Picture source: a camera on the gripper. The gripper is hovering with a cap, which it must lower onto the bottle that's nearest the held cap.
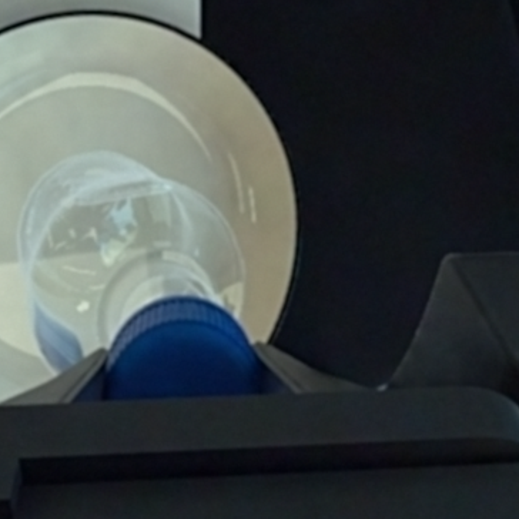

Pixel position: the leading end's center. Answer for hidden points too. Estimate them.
[180, 372]
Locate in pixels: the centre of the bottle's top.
[175, 337]
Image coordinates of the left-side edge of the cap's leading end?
[105, 373]
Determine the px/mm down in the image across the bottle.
4.5
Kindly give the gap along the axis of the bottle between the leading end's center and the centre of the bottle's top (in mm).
14.2
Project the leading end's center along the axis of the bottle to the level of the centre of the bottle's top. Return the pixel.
[164, 348]
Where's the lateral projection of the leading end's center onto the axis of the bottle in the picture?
[192, 360]
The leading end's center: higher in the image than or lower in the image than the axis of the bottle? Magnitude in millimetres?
2.0 mm lower
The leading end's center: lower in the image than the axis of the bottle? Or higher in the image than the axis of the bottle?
lower
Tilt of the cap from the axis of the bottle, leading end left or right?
right
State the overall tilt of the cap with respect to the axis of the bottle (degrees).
14
